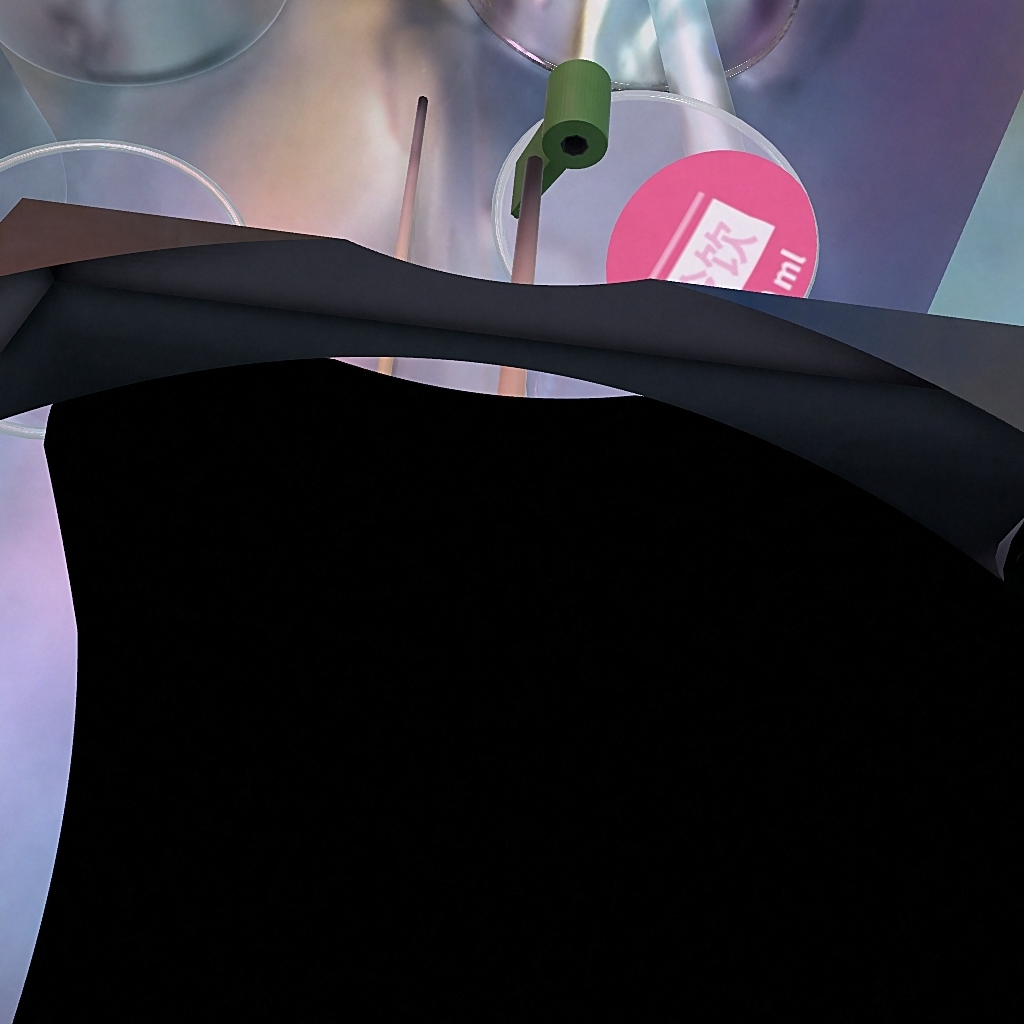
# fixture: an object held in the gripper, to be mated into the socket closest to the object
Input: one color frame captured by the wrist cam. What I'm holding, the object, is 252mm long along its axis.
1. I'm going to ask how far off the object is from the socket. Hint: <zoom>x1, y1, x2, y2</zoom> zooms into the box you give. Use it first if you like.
<zoom>430, 100, 600, 270</zoom>
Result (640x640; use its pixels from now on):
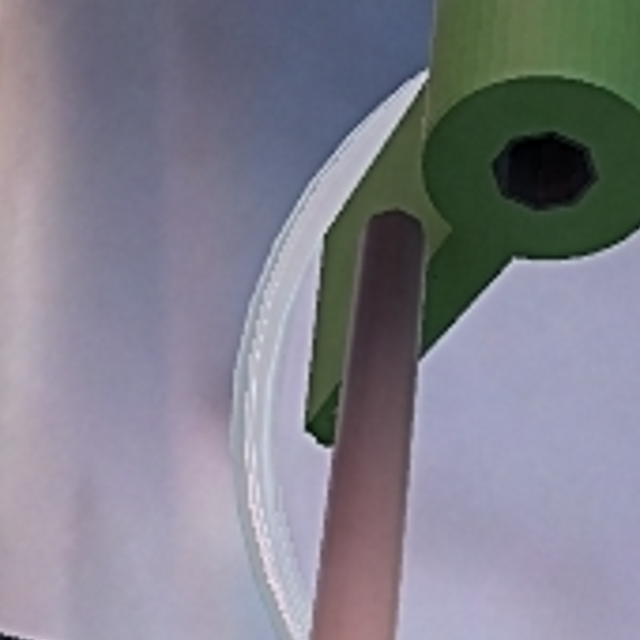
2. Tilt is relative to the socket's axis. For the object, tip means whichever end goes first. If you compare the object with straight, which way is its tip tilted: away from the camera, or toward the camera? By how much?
Away from the camera, 18.8 degrees
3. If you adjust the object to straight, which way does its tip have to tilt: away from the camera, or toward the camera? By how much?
Toward the camera, 18.8 degrees
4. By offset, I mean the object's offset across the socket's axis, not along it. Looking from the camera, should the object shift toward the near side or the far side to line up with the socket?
Near side
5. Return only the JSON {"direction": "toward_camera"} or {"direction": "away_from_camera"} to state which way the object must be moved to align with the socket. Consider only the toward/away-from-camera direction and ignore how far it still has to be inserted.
{"direction": "toward_camera"}
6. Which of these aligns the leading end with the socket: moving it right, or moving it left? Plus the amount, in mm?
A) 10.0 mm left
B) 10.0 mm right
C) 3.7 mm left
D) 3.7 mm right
B
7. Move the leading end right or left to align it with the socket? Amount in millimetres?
right, 10.0 mm
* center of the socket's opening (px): [544, 171]
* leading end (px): [393, 240]
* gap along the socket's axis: 4.3 mm
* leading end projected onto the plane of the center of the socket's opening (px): [398, 191]
